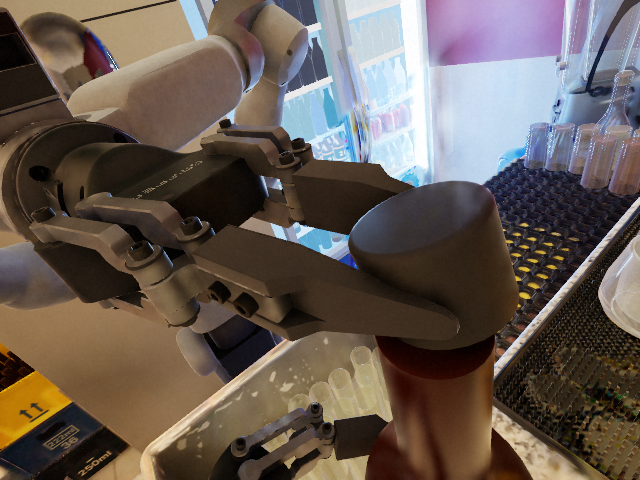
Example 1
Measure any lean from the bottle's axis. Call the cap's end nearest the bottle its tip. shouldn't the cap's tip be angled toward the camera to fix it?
no
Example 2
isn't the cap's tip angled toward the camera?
yes
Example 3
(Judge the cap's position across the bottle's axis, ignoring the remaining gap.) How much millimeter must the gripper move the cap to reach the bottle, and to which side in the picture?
3.7 mm to the left
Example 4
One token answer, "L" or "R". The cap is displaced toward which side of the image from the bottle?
R
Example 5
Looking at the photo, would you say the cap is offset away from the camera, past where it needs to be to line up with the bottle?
Yes
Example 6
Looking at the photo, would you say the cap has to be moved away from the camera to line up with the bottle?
No
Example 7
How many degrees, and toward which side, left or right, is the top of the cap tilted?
13.2 degrees, left
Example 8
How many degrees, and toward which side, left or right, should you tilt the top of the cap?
13.2 degrees, right
